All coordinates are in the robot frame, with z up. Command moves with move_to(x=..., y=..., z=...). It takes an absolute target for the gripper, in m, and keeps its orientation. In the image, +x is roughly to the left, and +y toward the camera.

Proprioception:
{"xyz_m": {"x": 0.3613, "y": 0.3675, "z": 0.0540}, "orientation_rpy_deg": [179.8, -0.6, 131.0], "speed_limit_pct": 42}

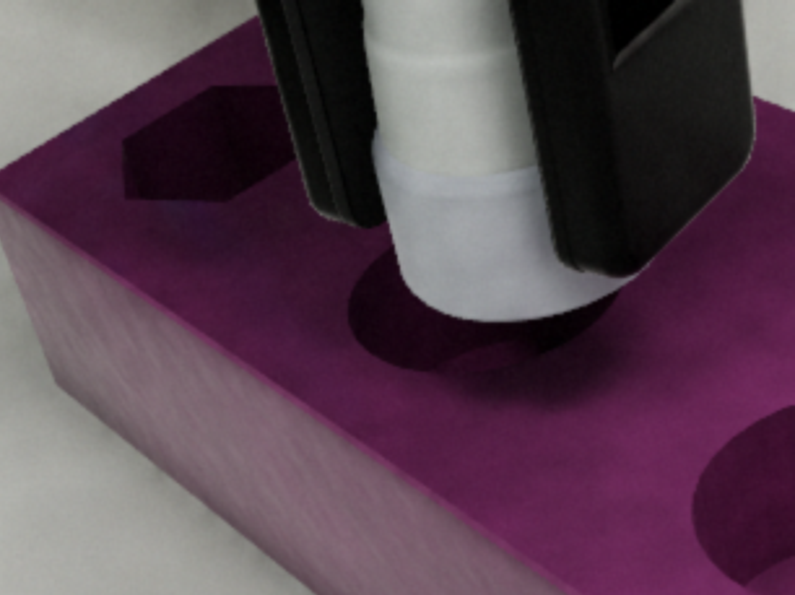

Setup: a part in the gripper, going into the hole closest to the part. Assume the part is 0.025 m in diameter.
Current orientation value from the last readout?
[179.8, -0.6, 131.0]
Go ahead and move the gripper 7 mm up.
move_to(x=0.3613, y=0.3675, z=0.0610)
